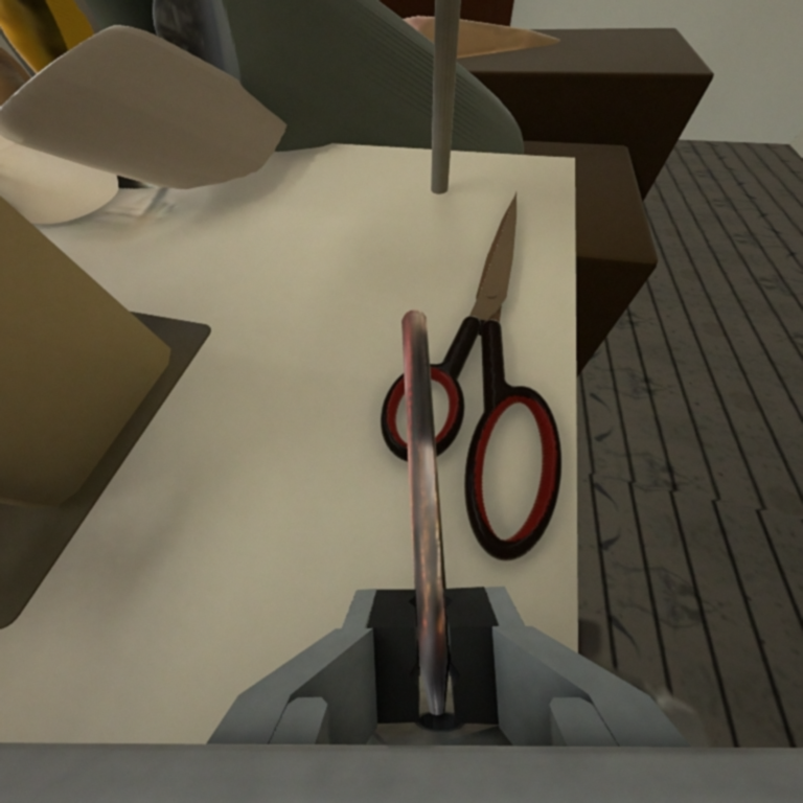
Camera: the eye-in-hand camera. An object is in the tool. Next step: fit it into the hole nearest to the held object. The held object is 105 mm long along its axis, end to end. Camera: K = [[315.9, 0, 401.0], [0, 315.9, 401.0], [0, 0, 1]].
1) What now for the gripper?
Swing the object's rear end 8 degrees away from the viewer, pivoting on its leading end. Then guide it straight in.
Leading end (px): (437, 710)
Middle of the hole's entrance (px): (439, 720)
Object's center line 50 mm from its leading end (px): (422, 479)
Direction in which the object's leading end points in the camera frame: [0.04, 0.93, -0.36]
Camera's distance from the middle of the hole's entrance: 9.8 cm
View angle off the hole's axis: 73 degrees
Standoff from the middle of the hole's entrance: 1.5 mm
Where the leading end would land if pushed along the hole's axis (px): (437, 720)
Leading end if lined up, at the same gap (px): (438, 711)
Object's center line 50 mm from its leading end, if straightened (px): (423, 483)
